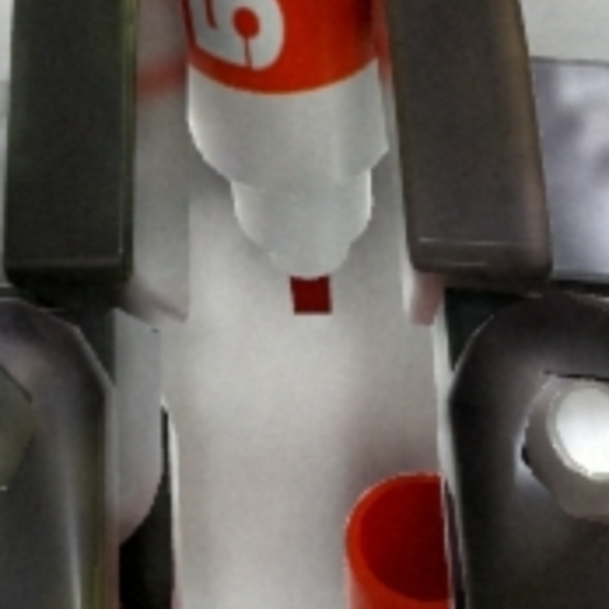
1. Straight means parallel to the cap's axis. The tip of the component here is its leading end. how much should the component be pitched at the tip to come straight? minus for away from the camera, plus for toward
+10°
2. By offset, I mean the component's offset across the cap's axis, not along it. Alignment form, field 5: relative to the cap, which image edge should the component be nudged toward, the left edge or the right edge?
Right edge
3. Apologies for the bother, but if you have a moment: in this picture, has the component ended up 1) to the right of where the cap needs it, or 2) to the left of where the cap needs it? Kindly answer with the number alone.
2
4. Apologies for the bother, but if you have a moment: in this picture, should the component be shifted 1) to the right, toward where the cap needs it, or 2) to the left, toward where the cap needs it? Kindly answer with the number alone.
1
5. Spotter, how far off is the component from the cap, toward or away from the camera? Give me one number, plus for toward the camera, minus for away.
-2.2 mm
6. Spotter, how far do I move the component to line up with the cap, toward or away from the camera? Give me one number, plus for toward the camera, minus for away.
+2.2 mm
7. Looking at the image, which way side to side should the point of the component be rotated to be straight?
Right
